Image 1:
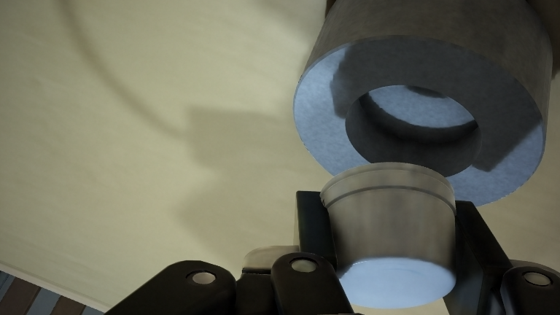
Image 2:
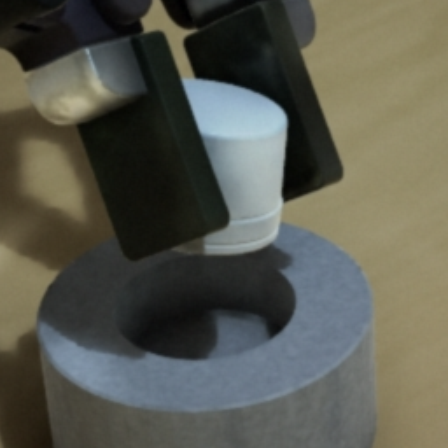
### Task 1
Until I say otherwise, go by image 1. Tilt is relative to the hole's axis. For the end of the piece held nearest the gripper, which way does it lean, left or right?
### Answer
right
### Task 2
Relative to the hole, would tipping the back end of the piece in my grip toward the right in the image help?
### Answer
No
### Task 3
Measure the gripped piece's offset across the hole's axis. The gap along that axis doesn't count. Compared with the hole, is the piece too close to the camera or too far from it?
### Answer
Too far
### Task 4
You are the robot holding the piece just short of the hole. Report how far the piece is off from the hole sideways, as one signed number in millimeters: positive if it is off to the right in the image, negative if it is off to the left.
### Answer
-2.3 mm
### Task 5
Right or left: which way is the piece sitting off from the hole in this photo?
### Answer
left
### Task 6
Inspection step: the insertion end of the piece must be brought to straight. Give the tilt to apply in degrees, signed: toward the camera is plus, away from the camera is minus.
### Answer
-5°
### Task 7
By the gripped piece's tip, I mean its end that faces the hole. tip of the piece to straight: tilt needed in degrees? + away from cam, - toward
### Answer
+5°
